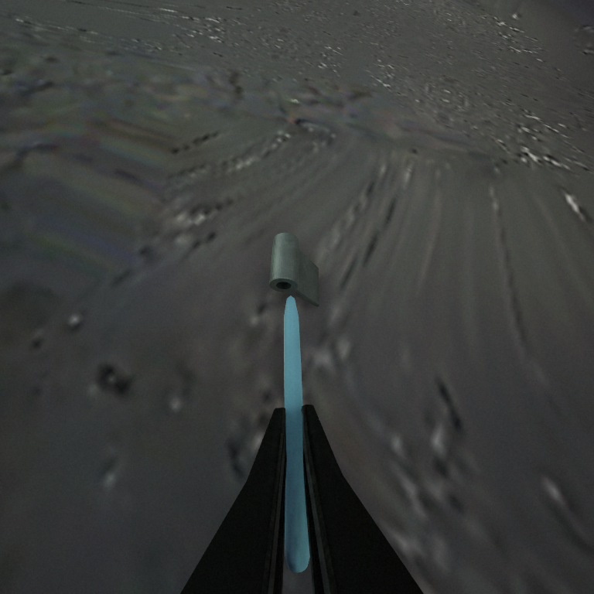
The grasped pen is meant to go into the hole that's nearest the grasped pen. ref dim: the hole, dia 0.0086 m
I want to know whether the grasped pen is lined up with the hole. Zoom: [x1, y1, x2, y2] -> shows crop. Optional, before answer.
[230, 260, 330, 360]
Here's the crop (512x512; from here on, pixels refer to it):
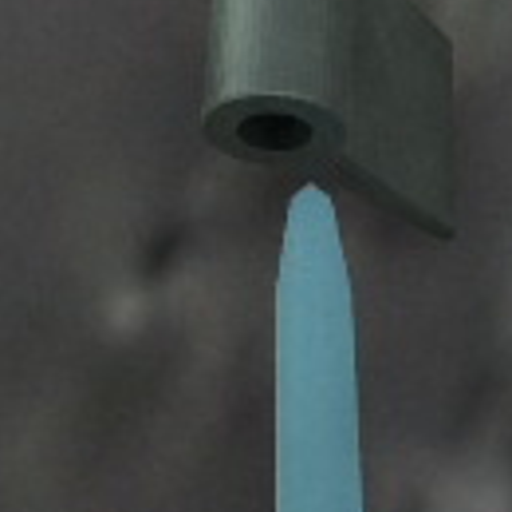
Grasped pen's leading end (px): (310, 182)
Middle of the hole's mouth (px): (274, 132)
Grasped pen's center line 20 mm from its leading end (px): (314, 361)
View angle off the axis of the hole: 61°
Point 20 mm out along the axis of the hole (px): (265, 302)
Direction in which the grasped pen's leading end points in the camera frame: [-0.04, -0.93, 0.37]
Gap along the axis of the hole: 5.3 mm
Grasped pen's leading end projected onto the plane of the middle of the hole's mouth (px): (311, 140)
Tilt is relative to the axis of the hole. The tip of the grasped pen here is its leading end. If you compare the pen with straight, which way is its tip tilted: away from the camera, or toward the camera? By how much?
Toward the camera, 4 degrees
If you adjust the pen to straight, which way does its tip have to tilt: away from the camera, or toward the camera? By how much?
Away from the camera, 4 degrees
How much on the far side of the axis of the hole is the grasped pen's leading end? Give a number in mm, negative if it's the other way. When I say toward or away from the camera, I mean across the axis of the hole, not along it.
1.3
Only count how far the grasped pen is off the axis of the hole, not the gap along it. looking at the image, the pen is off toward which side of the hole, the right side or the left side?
the right side
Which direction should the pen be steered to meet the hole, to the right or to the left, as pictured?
It should be steered to the left.
